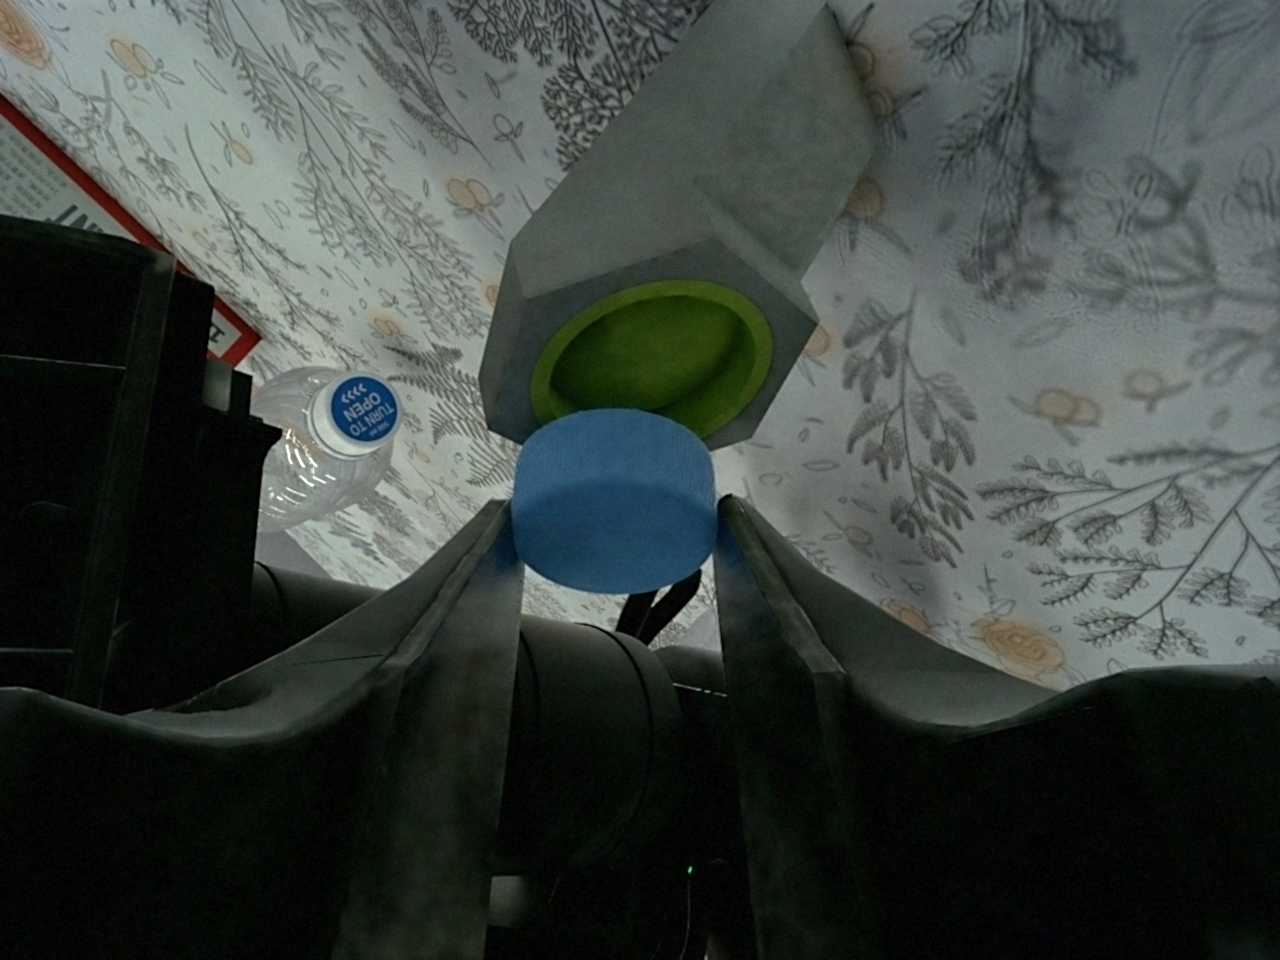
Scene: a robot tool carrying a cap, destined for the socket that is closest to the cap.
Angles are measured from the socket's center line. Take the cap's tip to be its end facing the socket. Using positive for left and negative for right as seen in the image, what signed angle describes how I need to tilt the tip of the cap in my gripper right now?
12.9°

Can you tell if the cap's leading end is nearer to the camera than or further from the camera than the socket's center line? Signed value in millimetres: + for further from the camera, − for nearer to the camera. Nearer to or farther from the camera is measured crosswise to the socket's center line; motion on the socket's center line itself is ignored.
6.6

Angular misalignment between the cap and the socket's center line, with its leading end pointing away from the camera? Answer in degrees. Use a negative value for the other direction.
3.6

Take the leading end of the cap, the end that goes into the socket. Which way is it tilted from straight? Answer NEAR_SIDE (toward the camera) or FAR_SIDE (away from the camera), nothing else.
FAR_SIDE

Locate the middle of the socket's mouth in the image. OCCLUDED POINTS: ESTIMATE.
[653, 378]

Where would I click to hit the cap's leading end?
[615, 473]

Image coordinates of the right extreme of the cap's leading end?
[713, 461]

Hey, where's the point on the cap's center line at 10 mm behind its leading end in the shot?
[614, 523]

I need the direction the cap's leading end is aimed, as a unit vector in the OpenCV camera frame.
[0.00, -0.79, 0.62]

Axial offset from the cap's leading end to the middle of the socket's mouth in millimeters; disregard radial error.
11.5 mm

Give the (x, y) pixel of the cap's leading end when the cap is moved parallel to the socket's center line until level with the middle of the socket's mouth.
[600, 421]

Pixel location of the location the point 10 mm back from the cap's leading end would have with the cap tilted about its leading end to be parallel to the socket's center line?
[628, 523]

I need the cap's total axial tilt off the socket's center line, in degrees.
13.3
